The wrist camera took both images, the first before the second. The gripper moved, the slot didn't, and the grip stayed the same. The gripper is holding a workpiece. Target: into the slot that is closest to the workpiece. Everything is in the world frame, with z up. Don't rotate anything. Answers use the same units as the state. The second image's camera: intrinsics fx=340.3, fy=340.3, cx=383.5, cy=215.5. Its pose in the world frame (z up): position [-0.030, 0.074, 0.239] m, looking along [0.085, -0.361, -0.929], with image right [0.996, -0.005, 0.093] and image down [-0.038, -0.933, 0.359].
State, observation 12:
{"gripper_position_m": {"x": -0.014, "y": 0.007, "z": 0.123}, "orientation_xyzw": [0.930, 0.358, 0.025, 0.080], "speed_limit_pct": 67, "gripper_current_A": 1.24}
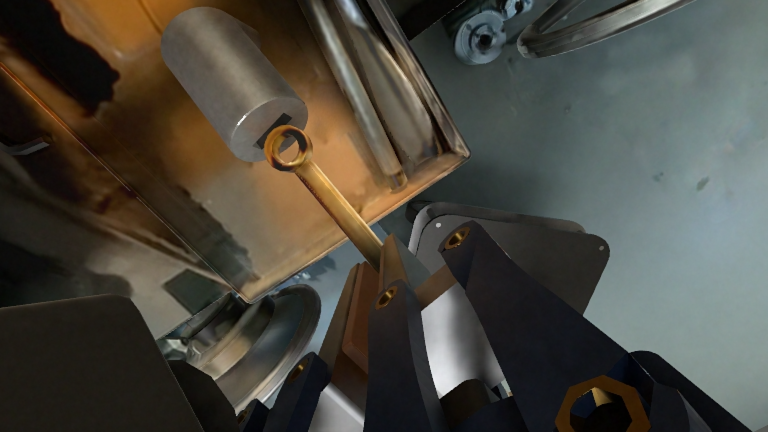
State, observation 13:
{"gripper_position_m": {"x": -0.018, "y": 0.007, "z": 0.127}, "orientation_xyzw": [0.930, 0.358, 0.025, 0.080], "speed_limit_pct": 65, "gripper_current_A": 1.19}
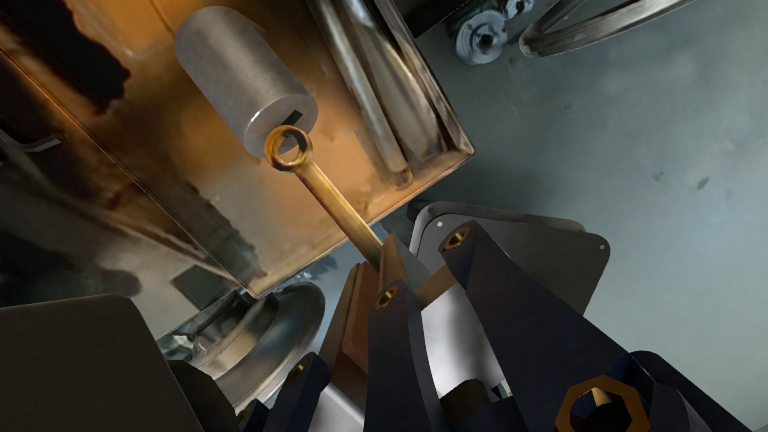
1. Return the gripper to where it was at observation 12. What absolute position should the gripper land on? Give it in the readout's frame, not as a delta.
{"x": -0.014, "y": 0.007, "z": 0.123}

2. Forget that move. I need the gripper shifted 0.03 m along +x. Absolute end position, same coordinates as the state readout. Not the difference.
{"x": 0.012, "y": 0.007, "z": 0.127}
